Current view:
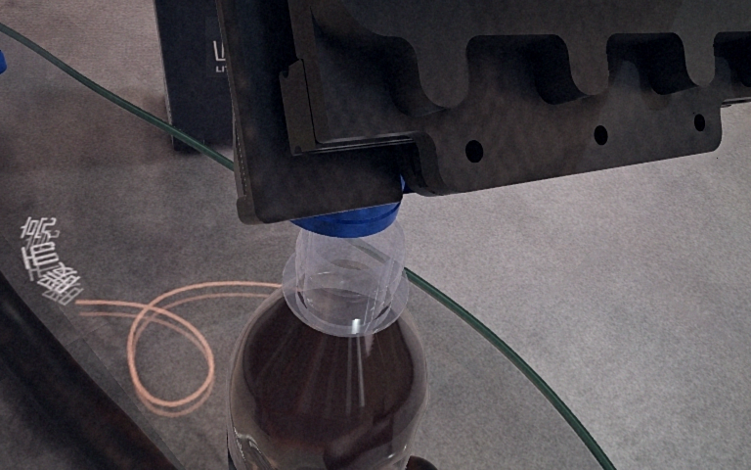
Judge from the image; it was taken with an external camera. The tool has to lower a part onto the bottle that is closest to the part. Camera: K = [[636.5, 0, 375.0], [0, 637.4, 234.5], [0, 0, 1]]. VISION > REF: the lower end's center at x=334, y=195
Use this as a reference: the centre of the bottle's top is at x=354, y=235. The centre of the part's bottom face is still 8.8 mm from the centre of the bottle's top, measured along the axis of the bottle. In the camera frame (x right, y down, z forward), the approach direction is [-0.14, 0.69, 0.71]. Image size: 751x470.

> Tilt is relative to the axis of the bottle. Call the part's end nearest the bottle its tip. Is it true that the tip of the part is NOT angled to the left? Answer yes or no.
no

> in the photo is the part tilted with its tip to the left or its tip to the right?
left

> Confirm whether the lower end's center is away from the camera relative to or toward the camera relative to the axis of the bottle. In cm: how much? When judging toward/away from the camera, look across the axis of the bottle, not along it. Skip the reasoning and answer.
Away, 0.34 cm

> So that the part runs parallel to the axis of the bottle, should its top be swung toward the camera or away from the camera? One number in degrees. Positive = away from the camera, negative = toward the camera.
-8

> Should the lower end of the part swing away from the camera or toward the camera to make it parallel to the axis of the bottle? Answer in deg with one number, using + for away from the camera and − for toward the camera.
+8

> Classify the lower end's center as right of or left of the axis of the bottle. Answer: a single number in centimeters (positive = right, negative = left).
-0.61

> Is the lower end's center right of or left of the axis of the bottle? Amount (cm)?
Left, 0.61 cm

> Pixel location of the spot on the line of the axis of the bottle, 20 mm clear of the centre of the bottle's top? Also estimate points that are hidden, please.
x=364, y=172

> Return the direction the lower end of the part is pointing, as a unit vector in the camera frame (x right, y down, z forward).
[-0.20, 0.77, 0.60]

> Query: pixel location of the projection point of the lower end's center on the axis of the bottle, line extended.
x=358, y=209

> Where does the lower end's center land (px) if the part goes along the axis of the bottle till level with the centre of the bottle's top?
x=330, y=222
